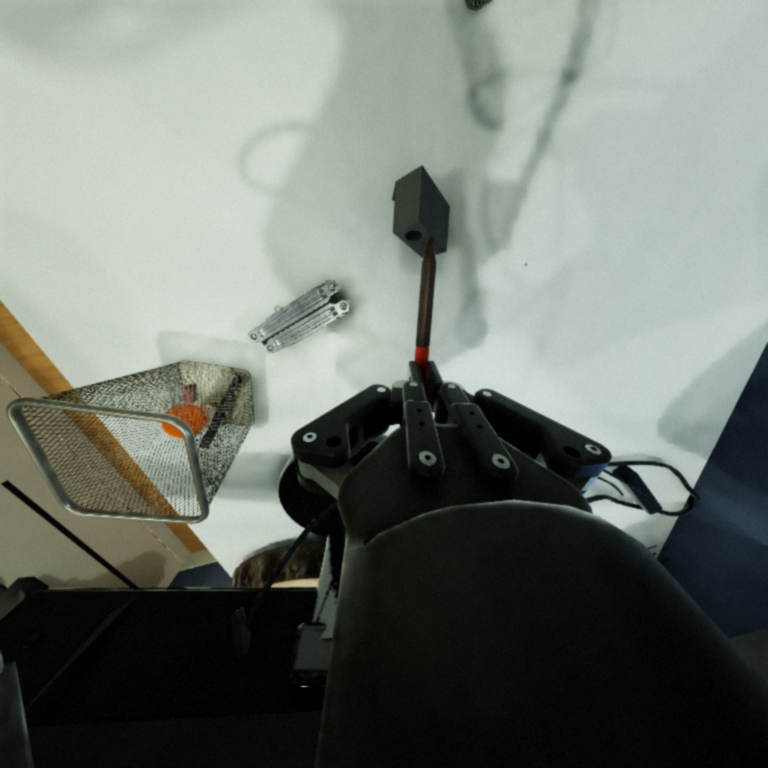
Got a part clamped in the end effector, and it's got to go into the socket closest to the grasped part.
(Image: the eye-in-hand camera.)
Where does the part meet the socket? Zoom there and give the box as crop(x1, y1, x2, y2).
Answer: crop(380, 210, 480, 310)
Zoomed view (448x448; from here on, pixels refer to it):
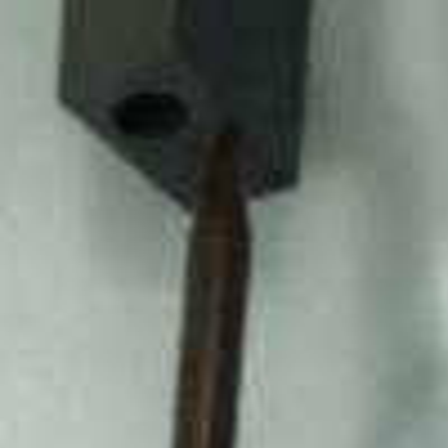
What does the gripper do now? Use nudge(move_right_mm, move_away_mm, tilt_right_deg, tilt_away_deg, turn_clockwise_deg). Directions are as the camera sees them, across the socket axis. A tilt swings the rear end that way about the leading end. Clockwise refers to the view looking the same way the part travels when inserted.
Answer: nudge(-12.0, 0.0, 0, -7, 0)
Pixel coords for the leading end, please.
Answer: x=228, y=120
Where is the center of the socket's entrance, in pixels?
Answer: x=150, y=116
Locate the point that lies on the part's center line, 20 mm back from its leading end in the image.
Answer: x=217, y=260
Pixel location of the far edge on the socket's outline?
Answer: x=150, y=138
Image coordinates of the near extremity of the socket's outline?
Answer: x=150, y=92
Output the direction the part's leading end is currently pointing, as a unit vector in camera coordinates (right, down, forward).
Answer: [0.05, -0.98, -0.18]
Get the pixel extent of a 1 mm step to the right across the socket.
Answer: 6.5
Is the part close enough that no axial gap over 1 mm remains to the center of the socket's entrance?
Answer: Yes
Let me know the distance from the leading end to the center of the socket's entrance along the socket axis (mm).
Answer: 0.8
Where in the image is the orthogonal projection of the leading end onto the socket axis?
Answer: x=150, y=121
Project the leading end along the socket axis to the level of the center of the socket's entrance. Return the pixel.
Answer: x=229, y=114
